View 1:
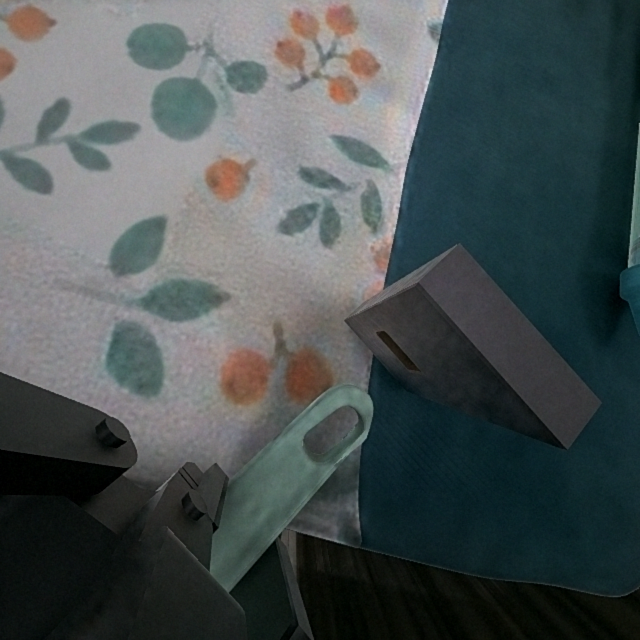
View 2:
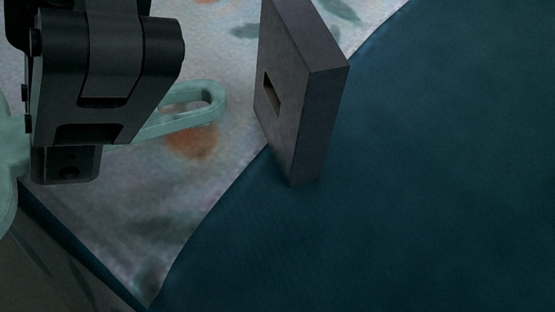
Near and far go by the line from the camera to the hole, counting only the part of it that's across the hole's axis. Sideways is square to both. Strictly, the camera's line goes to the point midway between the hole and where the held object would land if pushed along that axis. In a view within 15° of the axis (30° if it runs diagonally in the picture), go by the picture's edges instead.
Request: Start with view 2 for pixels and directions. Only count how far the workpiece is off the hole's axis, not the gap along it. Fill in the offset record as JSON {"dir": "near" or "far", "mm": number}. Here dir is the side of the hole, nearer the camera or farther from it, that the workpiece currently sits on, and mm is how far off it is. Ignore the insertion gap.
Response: {"dir": "near", "mm": 4}

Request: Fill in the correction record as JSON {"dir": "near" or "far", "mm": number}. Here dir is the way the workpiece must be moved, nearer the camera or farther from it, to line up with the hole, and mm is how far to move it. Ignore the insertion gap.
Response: {"dir": "far", "mm": 4}

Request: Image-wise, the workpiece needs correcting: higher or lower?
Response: Lower

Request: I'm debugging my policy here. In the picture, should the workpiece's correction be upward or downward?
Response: Downward

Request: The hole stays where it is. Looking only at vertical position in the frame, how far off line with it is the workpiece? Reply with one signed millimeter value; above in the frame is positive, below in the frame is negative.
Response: +3 mm
